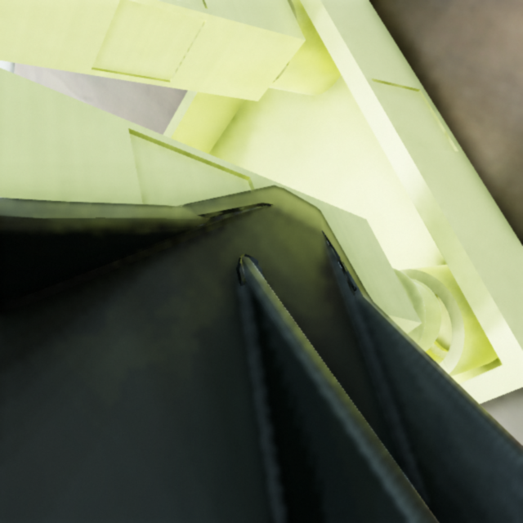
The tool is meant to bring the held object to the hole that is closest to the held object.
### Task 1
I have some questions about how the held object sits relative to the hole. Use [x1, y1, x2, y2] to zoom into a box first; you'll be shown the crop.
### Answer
[330, 200, 520, 390]
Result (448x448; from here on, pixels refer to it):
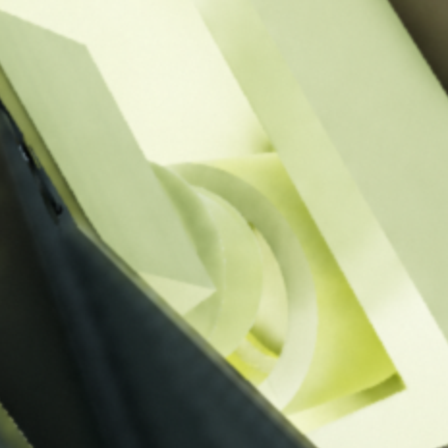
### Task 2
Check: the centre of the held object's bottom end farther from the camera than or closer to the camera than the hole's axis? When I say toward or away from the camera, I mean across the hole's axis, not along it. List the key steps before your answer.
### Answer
Leading end at (185, 282), hole at (192, 298)
Gap along the axis ≈ 5.4 mm
Pushed straight in, it lands at (214, 276)
Its miss has a component of 26.9 px closer to the camera
Scale that way ≈ 7.1 px/mm
Offset = 26.9 / 7.1 = 3.8 mm
=> closer
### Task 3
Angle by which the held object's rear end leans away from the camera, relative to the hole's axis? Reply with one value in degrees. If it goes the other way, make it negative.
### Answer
-6
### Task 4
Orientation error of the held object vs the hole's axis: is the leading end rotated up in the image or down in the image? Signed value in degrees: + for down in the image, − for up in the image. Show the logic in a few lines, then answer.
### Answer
Leading end at (185, 282)
10 mm back along its center line: (131, 268)
If it were straight, that would be at (129, 294)
The difference has a component of 24.1 px up in the image
At about 9.4 px/mm, that's 24.1 / 9.4 = 2.6 mm
Its rear end leans asin(2.6 / 10) = 15° that way, so its leading end points down in the image
=> 15
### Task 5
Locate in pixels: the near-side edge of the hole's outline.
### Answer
(283, 278)
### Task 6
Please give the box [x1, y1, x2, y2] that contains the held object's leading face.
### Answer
[111, 192, 267, 375]
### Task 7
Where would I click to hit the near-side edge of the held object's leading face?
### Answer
(268, 265)
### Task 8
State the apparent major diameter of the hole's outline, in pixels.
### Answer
216
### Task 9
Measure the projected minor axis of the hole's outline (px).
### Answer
172
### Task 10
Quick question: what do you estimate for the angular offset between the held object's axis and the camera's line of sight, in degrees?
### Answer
35
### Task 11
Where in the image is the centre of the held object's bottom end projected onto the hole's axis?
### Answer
(164, 304)
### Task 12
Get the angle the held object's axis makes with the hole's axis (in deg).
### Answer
16
